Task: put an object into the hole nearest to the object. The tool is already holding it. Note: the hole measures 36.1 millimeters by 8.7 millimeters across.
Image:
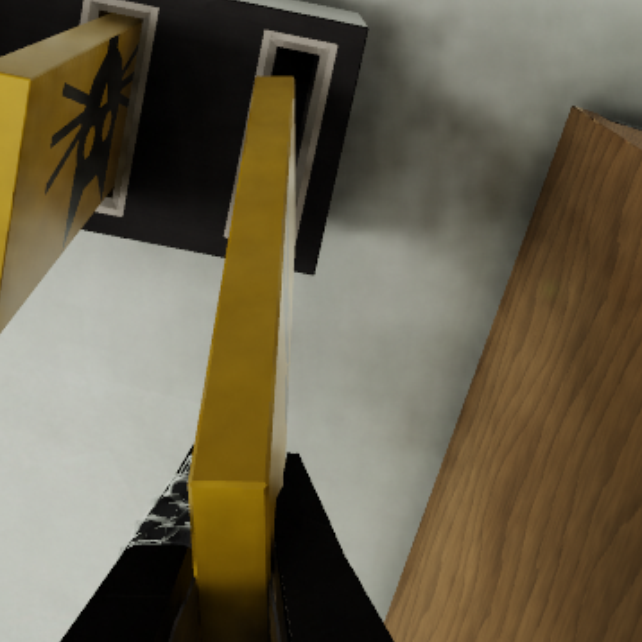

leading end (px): [276, 160]
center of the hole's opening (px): [279, 142]
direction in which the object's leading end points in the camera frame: [0.02, -0.41, 0.91]
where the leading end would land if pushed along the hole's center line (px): [277, 152]
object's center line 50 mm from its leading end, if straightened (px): [262, 253]

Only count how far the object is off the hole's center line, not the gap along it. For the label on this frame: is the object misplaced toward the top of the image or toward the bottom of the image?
Bottom

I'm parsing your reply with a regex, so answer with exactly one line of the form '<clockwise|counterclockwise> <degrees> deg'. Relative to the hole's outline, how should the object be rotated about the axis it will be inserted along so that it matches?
clockwise 11 deg

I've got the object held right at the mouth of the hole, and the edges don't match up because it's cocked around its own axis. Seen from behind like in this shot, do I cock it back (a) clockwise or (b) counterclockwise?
a

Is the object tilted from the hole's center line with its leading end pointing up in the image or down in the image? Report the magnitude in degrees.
up, 14°

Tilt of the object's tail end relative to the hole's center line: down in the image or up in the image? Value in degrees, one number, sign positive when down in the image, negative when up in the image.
14
